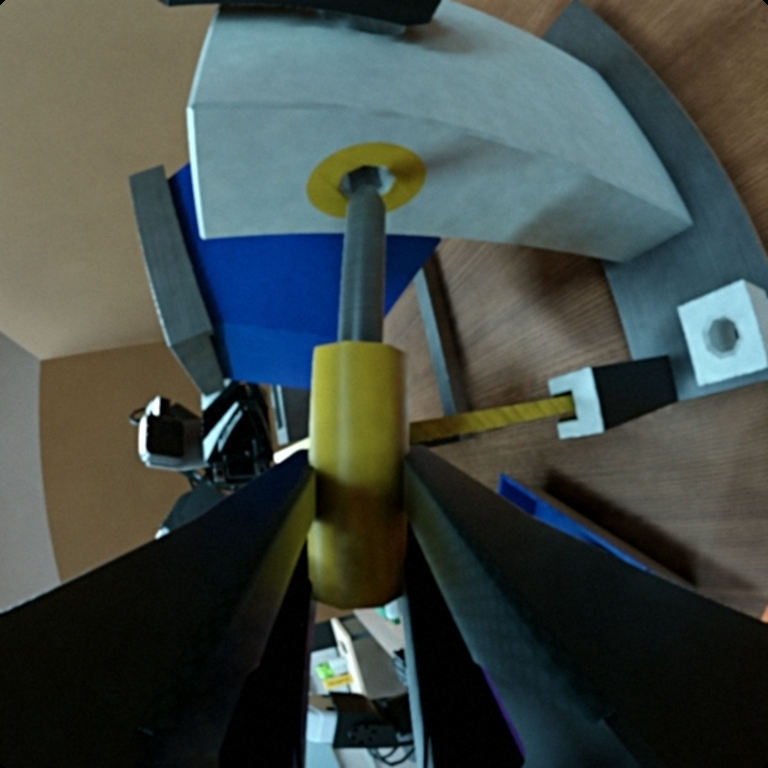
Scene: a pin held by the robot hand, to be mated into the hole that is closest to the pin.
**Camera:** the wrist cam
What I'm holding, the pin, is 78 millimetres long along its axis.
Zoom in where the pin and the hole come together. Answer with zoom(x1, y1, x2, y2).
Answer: zoom(260, 120, 440, 300)
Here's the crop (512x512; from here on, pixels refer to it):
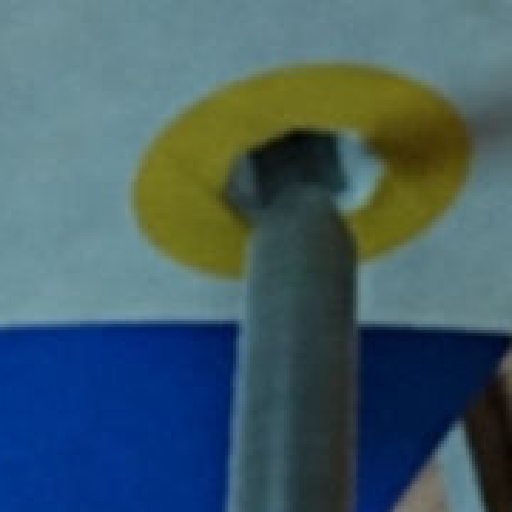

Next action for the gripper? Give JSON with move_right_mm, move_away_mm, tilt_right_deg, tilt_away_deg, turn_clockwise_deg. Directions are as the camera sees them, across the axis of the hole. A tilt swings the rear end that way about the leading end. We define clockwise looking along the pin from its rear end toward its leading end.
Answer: {"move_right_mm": 0.1, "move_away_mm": 0.4, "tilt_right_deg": 12, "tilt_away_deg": 2, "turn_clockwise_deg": 0}

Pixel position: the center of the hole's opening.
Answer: (303, 184)

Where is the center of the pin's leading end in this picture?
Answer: (306, 198)

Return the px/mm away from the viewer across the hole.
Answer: 8.1

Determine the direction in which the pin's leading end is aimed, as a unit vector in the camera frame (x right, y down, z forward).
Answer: [0.02, -0.98, 0.17]

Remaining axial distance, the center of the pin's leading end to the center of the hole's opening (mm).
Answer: 2 mm

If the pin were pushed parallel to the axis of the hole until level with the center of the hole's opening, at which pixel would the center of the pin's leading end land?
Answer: (302, 181)

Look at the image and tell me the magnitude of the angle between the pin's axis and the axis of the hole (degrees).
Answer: 12
